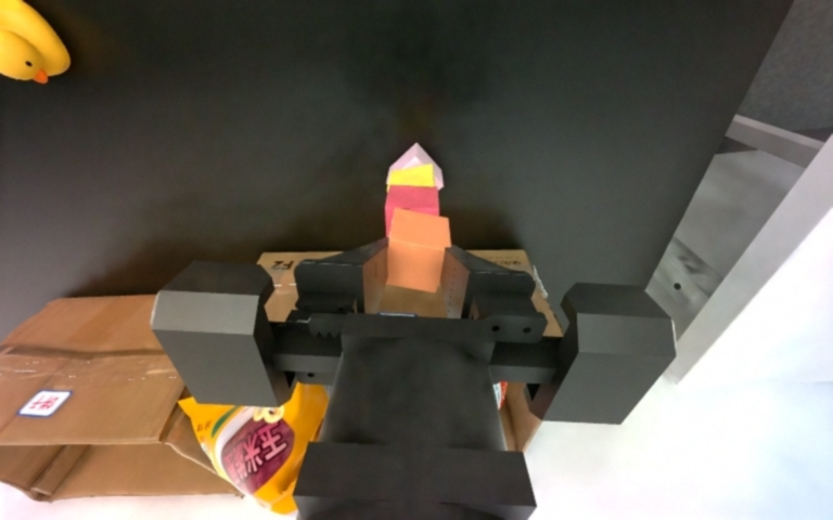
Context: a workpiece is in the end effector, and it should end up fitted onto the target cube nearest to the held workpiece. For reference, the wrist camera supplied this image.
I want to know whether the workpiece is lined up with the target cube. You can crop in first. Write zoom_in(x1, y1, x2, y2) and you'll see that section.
zoom_in(350, 180, 460, 290)
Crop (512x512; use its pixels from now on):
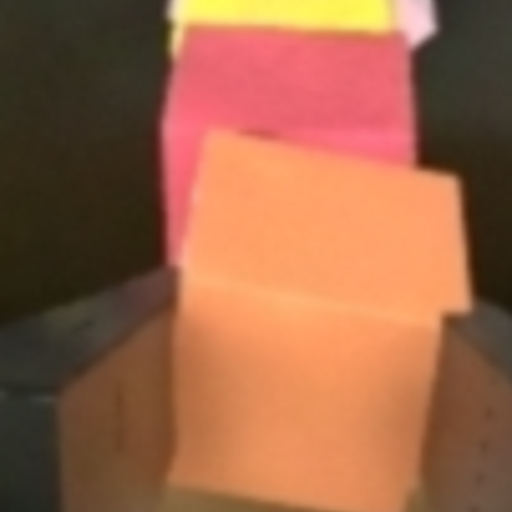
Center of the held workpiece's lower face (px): (306, 250)
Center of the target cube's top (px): (286, 242)
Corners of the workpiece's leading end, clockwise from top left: (208, 122), (459, 175), (393, 361), (167, 318)
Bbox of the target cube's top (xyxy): [160, 126, 418, 345]
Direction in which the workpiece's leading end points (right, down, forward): [0.03, -0.65, 0.76]
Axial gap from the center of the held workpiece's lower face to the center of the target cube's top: 2.1 mm
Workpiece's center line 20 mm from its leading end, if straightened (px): (303, 334)
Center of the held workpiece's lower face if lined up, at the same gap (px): (286, 250)
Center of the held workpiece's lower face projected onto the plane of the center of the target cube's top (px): (307, 241)

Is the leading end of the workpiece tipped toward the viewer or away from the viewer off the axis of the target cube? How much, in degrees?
1° toward

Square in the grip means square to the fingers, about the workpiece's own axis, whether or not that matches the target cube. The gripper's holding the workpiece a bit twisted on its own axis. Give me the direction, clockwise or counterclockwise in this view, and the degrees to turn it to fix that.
Counterclockwise, 10°

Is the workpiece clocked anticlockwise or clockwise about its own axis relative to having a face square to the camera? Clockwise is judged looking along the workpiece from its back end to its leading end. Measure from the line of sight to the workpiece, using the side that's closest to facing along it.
Clockwise

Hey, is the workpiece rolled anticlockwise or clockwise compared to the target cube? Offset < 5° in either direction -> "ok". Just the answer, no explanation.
Clockwise

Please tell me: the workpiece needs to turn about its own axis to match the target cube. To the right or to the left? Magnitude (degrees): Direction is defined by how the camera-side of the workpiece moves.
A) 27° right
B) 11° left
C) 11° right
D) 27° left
B
